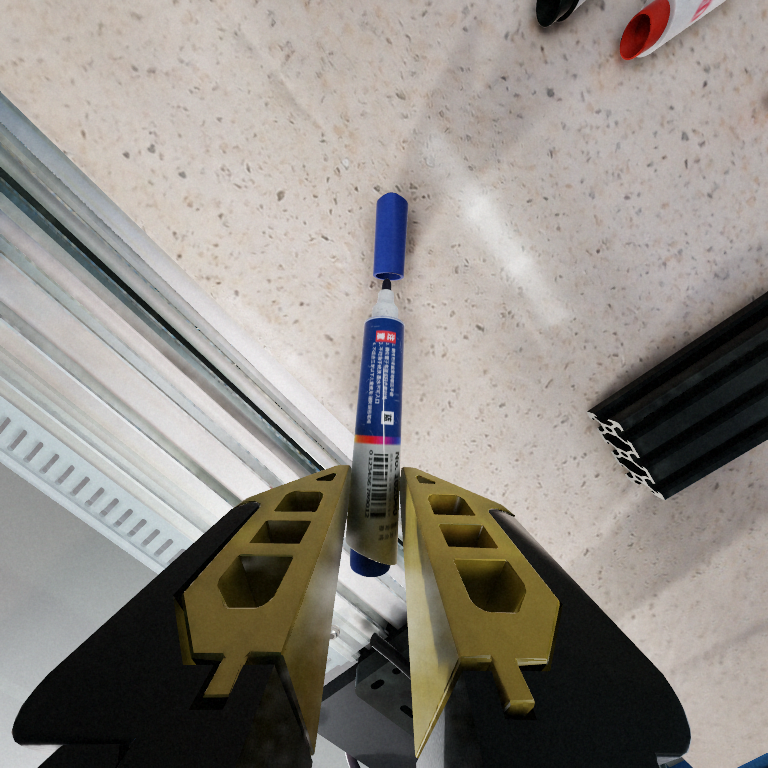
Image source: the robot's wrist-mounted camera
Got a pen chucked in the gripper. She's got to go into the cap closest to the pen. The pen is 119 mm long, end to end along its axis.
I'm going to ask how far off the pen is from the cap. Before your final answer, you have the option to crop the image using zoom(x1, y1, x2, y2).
zoom(330, 240, 430, 340)
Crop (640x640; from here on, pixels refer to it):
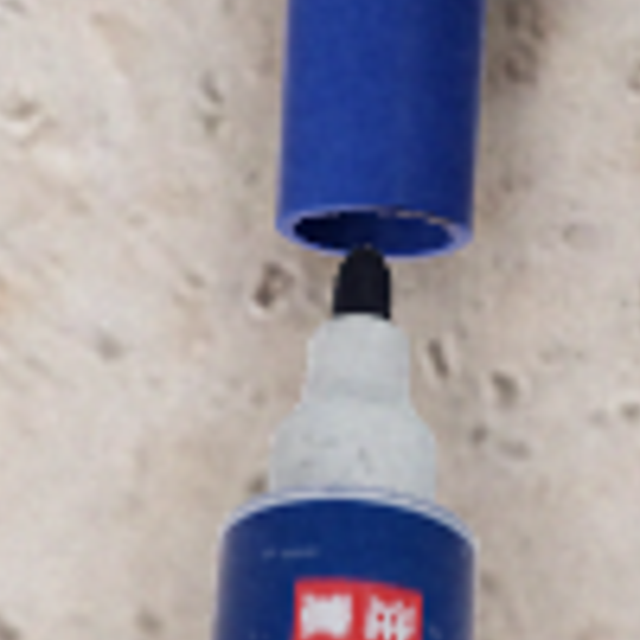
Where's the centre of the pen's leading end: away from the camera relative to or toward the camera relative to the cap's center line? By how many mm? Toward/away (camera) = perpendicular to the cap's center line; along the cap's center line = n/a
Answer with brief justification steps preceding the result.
Leading end at [365, 250], cap at [373, 235]
Gap along the axis ≈ 2.7 mm
Pushed straight in, it lands at [367, 211]
Its miss has a component of 23.4 px toward the camera
Scale that way ≈ 3.64 px/mm
Offset = 23.4 / 3.64 = 6.4 mm
So: Toward, 6.4 mm
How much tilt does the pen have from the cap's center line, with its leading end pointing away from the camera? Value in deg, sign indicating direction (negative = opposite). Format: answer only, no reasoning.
23
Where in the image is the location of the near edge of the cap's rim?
[374, 212]
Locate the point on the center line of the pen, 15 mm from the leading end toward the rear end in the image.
[354, 434]
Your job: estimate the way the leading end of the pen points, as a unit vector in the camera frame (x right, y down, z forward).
[0.05, -0.98, 0.20]
